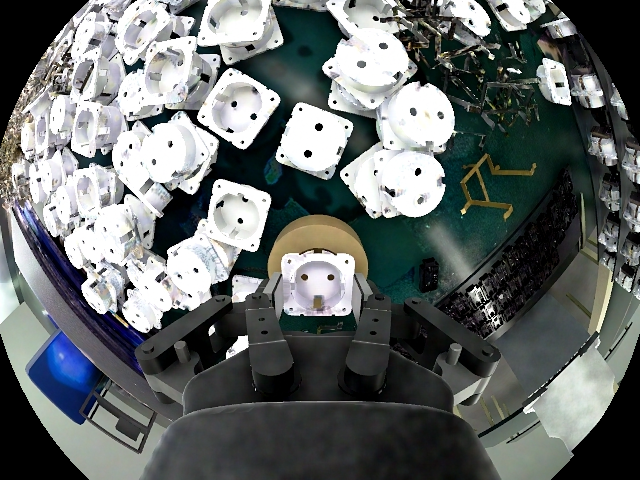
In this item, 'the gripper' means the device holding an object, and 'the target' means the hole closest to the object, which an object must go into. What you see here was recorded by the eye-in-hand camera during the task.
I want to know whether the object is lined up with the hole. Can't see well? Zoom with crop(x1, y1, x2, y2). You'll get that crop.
crop(260, 220, 370, 330)
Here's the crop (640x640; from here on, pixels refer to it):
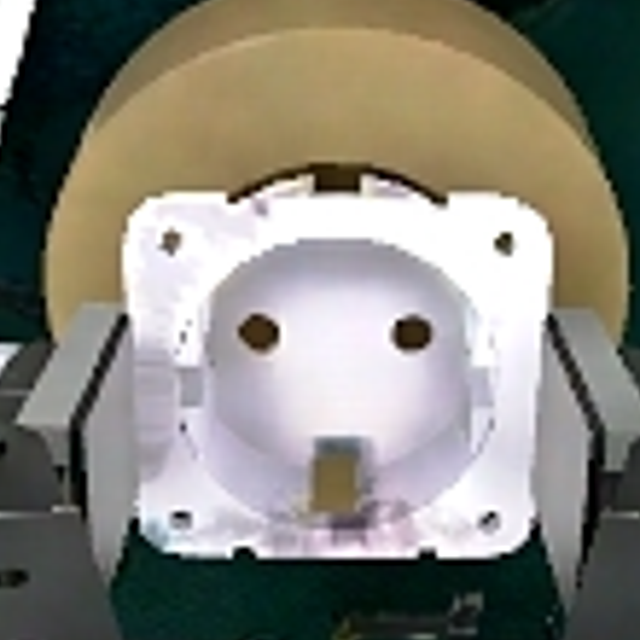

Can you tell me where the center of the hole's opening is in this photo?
(336, 308)

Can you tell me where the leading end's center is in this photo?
(335, 330)

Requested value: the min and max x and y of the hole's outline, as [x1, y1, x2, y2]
[174, 163, 498, 436]

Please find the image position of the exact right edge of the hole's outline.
(498, 310)

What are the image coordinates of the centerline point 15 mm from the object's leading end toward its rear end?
(336, 377)

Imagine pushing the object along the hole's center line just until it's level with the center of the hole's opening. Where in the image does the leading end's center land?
(336, 306)

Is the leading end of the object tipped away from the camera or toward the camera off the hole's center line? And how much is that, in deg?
Away, 12°

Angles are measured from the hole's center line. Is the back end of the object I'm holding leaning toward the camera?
Yes.

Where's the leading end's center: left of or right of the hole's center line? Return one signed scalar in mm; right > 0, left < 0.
0

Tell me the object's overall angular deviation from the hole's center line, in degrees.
12°
